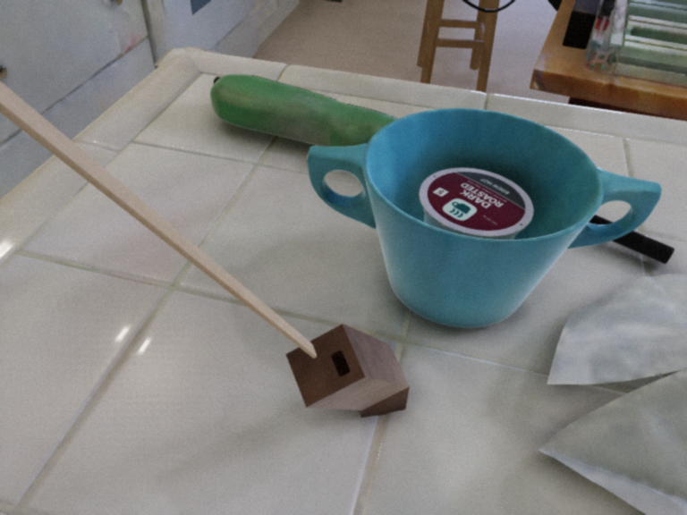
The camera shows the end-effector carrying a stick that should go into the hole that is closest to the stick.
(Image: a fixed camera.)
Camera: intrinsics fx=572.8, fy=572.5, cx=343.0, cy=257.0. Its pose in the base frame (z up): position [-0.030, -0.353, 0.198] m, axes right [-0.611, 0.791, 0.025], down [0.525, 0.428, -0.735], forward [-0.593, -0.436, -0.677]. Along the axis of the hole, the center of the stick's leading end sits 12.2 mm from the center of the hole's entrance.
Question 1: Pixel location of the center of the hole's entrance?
(340, 363)

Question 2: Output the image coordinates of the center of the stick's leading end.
(313, 351)

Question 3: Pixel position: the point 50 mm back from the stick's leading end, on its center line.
(228, 281)

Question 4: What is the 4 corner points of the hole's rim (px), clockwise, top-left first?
(330, 355), (341, 349), (350, 371), (339, 377)

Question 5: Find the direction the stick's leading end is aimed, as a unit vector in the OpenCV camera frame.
[0.31, 0.43, 0.85]

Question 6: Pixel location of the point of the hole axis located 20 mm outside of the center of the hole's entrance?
(314, 356)

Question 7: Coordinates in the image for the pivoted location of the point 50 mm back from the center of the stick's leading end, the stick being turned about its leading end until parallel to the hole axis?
(217, 324)

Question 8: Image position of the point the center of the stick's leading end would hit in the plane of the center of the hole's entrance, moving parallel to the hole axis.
(328, 355)

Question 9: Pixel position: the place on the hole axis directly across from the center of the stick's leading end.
(325, 359)

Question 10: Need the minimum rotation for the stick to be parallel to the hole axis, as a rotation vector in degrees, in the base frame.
[-3, 10, 2]

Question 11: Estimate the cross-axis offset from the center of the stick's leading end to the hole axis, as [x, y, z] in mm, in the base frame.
[0.0, 4.5, -0.1]

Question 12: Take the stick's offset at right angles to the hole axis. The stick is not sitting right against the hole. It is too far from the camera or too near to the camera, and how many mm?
Too far from the camera, by 4.3 mm.

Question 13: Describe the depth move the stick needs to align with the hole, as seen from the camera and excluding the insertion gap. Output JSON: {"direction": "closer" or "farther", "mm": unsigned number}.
{"direction": "closer", "mm": 4.3}

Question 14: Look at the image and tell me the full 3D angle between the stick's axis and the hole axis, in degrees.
11°
